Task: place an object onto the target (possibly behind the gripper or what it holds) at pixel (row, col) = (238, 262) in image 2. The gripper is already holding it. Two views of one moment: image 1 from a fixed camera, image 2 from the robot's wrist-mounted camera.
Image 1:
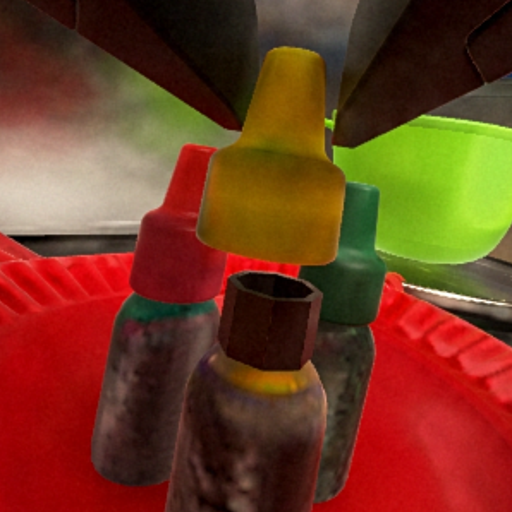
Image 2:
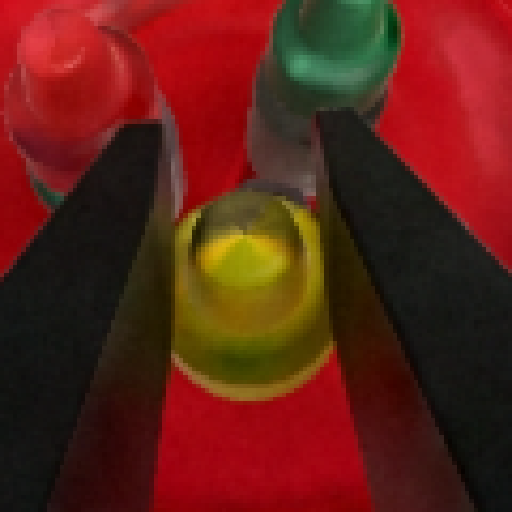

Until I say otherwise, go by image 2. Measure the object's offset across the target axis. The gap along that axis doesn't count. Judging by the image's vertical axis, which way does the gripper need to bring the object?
Up
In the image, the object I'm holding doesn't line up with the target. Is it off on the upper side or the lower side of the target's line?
lower
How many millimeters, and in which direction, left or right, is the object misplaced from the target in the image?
1 mm, left
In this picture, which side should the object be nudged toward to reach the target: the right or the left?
It should be nudged toward the right.
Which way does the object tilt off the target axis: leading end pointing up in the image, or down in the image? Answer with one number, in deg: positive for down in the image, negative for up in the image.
2
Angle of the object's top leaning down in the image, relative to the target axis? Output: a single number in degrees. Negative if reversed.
-2
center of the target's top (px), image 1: (275, 284)
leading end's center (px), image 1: (264, 249)
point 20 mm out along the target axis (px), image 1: (294, 171)
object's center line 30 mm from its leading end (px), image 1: (296, 56)
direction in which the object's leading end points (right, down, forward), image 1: [-0.16, 0.99, -0.04]
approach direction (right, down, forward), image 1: [-0.17, 0.99, 0.00]
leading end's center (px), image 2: (252, 307)
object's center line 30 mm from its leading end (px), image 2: (246, 241)
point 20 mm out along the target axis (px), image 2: (263, 198)
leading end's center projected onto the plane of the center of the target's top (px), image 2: (253, 317)
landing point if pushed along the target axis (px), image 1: (256, 299)
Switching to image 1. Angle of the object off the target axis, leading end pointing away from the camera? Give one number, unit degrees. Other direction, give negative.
-2
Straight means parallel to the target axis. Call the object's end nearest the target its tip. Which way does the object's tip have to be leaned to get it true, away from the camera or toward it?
Away
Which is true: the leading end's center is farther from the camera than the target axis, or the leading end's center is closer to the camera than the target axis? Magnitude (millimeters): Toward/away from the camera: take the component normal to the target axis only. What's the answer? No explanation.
closer, 10 mm
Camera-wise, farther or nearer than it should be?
Nearer
